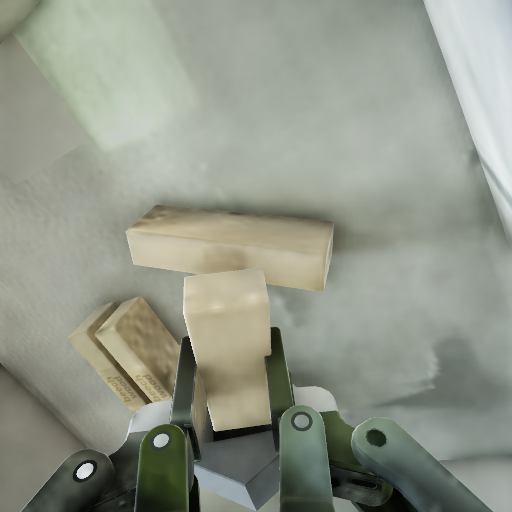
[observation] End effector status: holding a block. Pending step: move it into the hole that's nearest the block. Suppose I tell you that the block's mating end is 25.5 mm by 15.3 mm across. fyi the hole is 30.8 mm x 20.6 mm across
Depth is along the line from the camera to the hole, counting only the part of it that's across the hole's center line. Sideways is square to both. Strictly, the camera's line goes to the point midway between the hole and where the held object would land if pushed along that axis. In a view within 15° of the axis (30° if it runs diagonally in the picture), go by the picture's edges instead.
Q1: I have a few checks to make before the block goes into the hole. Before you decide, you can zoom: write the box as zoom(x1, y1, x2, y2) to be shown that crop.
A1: zoom(130, 250, 390, 510)
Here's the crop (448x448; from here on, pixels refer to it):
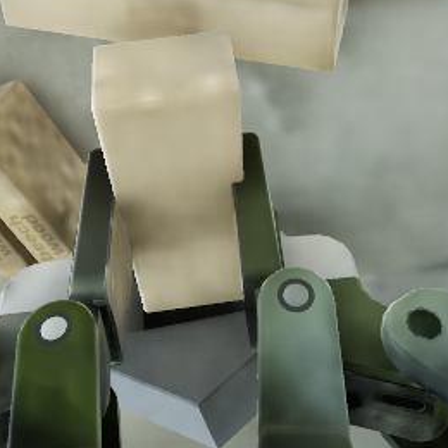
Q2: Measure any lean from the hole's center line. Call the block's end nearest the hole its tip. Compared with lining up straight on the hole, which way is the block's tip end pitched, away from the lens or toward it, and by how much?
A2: Away from the lens, 2°
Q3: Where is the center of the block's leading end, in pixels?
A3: [193, 276]
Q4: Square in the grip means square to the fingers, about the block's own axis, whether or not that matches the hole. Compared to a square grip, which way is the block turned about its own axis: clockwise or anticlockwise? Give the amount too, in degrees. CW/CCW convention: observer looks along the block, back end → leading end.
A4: anticlockwise, 2°
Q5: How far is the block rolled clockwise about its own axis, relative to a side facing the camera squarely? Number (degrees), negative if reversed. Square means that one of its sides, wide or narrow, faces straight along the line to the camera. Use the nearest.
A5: 6
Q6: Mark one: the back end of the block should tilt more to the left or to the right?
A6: left
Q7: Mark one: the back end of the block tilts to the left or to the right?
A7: right
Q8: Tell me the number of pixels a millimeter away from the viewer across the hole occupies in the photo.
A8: 3.7
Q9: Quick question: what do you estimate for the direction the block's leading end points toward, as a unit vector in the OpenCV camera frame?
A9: [0.07, 0.74, 0.67]
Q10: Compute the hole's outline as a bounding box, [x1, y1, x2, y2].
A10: [124, 231, 253, 334]
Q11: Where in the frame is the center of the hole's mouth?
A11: [185, 280]
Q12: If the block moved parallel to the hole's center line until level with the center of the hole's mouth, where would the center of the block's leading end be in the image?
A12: [195, 281]
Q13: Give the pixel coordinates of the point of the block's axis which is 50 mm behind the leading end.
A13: [170, 156]
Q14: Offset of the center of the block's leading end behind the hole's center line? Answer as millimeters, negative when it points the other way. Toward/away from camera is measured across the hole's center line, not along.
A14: -1.2
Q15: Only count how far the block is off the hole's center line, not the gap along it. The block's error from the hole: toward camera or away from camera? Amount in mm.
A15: Toward camera, 1.2 mm.
